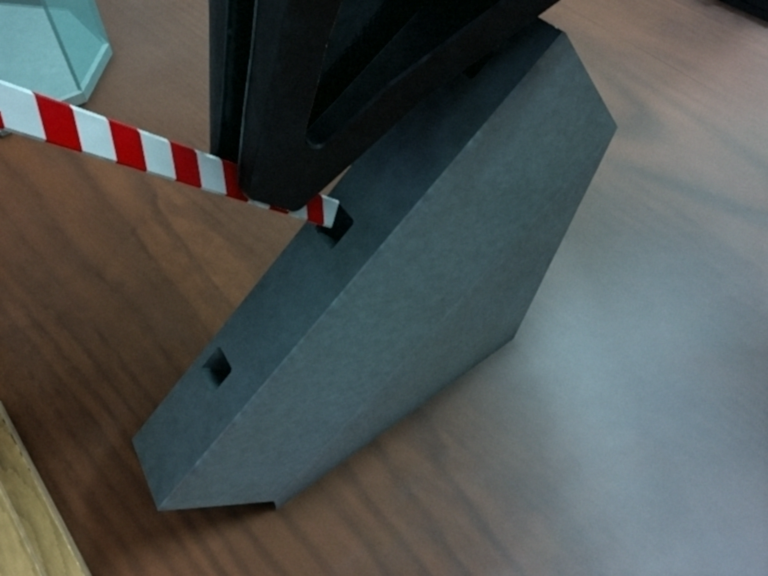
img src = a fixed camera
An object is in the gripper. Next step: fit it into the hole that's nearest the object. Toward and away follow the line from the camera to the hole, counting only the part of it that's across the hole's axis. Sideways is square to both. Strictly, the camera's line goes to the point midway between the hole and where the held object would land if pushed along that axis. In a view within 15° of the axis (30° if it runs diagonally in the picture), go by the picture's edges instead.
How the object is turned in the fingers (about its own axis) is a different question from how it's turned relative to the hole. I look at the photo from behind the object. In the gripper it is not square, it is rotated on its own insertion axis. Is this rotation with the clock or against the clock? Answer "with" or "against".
against
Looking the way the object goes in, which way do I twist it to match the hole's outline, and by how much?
Clockwise, 25°
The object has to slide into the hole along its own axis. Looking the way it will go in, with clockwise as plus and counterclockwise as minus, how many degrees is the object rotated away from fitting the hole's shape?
-25°
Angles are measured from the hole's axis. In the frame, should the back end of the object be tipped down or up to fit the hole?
up
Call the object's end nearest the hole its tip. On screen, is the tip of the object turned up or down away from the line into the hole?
up
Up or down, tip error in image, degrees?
Up 7°
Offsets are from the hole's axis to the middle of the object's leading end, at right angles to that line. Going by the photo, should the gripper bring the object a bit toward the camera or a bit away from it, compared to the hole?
A bit away from the camera, 2 mm.
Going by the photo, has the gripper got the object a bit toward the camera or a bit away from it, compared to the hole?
A bit toward the camera, 2 mm.
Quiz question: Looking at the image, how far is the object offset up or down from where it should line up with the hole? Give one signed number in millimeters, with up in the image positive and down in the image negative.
+2 mm
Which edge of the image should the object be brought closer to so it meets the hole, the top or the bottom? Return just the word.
bottom
